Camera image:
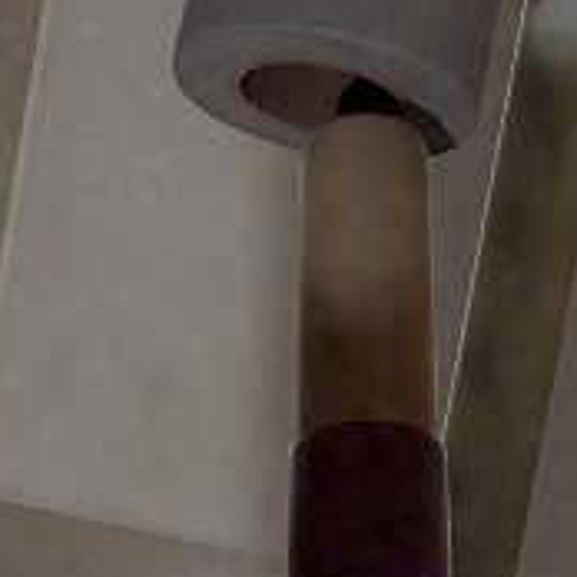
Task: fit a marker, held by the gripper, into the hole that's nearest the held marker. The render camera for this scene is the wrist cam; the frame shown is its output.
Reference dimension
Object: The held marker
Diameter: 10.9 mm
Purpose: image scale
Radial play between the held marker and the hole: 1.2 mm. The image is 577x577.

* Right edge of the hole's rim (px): [405, 117]
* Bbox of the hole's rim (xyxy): [239, 63, 405, 135]
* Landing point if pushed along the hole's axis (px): [373, 98]

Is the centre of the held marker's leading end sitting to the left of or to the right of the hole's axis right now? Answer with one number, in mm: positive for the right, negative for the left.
3.9

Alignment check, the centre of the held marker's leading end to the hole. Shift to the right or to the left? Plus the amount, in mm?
Left, 3.9 mm

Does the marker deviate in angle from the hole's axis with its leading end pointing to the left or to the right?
Left
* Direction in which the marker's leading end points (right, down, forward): [0.03, -0.87, 0.50]
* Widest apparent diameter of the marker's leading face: 128 px
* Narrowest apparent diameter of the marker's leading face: 76 px

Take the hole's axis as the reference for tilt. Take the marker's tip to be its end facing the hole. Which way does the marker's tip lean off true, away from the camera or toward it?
Away

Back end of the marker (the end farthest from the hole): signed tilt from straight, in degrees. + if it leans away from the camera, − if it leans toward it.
-16°
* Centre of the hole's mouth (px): [322, 100]

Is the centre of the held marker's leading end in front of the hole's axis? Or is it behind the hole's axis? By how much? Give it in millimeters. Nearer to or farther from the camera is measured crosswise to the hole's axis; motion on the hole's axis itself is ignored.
In front, 2.5 mm

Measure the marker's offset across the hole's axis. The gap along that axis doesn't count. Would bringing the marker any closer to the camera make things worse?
Yes
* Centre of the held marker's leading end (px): [363, 145]
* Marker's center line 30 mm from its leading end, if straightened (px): [286, 527]
